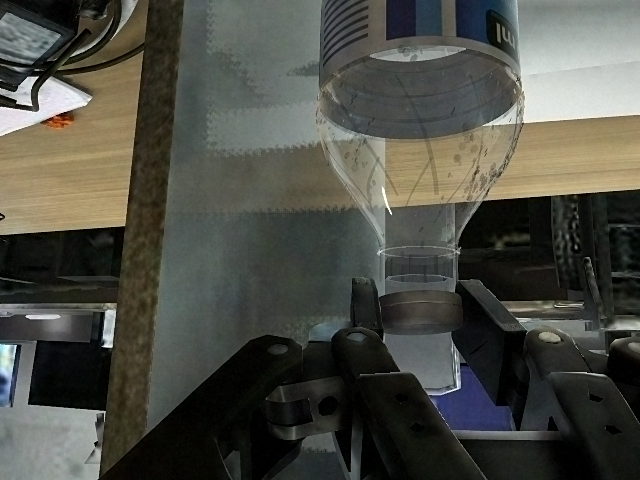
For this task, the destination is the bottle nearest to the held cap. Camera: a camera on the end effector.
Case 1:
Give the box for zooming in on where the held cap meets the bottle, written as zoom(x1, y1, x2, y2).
zoom(340, 230, 490, 380)
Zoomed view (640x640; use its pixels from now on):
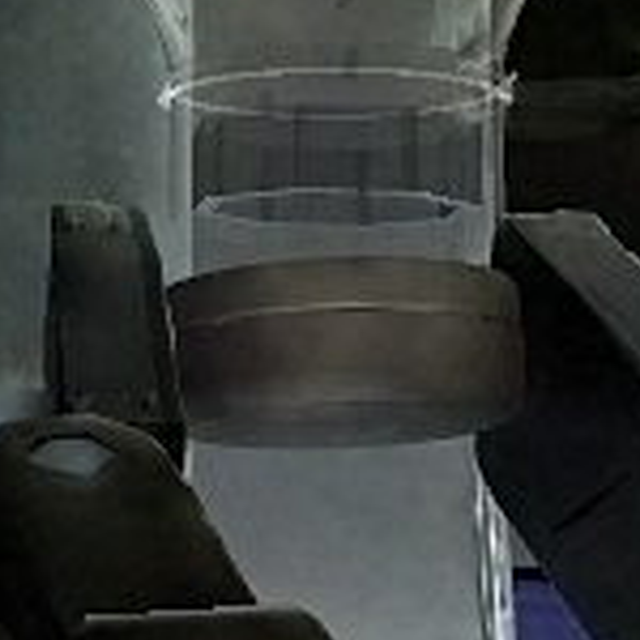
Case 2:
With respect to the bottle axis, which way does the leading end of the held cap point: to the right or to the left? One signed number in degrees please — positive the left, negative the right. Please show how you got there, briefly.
Leading end at (329, 294)
10 mm back along its center line: (339, 433)
If it were straight, that would be at (331, 434)
The difference has a component of 8.4 px to the right
At about 14.28 px/mm, that's 8.4 / 14.28 = 0.6 mm
Its rear end leans asin(0.6 / 10) = 3° that way, so its leading end points to the left
Answer: 3
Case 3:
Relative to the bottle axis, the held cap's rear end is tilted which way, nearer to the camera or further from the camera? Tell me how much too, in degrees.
nearer, 5 degrees
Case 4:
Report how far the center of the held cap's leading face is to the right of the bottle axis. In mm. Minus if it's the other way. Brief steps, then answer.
Leading end at (329, 294), bottle at (334, 210)
Gap along the axis ≈ 6.1 mm
Pushed straight on, it lands at (328, 210)
Its miss has a component of 5.4 px to the left
Scale that way ≈ 13.96 px/mm
Offset = 5.4 / 13.96 = 0.4 mm
Answer: -0.4
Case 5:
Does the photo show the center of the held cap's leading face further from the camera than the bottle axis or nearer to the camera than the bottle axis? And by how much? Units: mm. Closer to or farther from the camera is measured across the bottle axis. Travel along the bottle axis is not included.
Unclear from this view: somewhere between 1.0 mm nearer and 9.0 mm further. I'd look again from closer, or from another side.
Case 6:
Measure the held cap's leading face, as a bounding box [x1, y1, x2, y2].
[147, 254, 517, 328]
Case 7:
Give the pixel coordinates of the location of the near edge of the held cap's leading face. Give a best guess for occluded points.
(327, 256)
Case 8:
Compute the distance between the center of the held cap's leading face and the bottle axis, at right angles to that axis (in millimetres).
0.6 mm
